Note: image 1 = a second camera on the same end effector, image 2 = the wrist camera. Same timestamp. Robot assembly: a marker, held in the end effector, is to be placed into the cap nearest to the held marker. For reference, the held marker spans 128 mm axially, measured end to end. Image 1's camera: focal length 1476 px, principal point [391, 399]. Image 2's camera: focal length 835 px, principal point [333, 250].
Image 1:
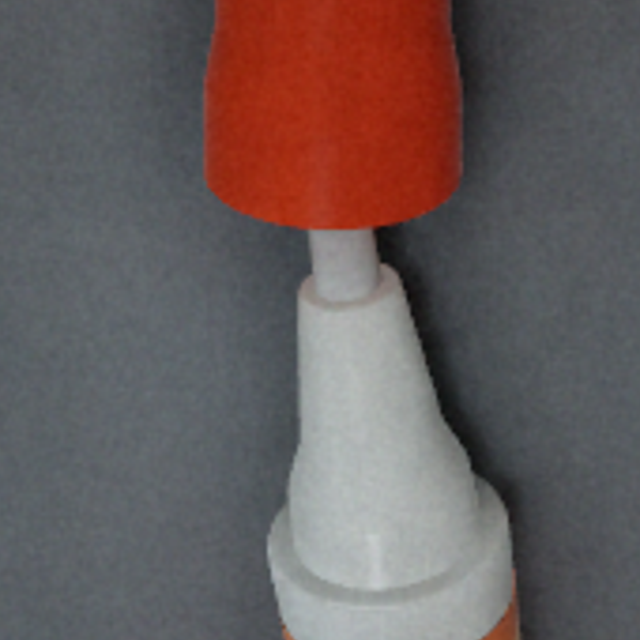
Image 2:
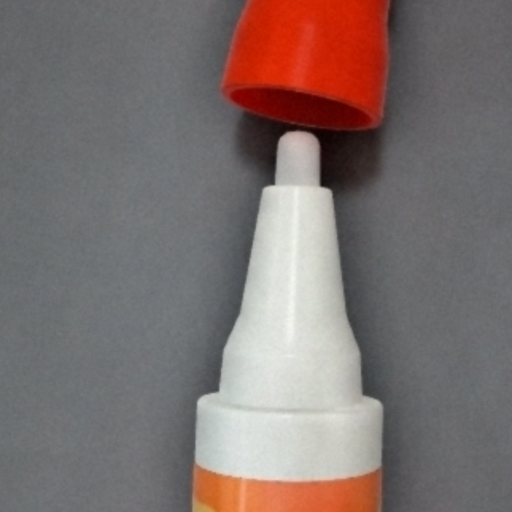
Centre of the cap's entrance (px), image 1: [333, 170]
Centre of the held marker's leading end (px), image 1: [336, 207]
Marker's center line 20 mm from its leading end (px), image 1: [380, 485]
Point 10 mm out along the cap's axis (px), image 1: [333, 322]
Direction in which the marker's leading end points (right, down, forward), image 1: [-0.12, -0.83, -0.55]
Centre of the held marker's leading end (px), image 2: [299, 132]
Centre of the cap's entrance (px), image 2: [301, 109]
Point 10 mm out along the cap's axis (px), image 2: [281, 219]
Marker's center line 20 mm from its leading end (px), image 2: [291, 360]
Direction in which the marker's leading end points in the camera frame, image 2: [0.03, -1.00, 0.05]
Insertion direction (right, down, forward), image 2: [0.17, -0.98, 0.06]
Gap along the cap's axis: 2.2 mm
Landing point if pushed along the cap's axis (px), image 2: [303, 108]
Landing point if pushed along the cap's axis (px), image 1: [336, 172]

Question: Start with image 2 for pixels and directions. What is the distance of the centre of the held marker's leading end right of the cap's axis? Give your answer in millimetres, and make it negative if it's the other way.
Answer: 0.2

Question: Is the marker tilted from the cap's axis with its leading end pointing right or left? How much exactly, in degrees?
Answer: 8° left

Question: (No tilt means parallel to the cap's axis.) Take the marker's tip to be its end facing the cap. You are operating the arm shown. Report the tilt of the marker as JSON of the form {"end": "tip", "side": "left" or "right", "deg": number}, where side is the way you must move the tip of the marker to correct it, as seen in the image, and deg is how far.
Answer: {"end": "tip", "side": "right", "deg": 8}

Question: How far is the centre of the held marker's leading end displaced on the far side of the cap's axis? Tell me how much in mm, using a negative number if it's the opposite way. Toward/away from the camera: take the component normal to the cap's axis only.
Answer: -0.2
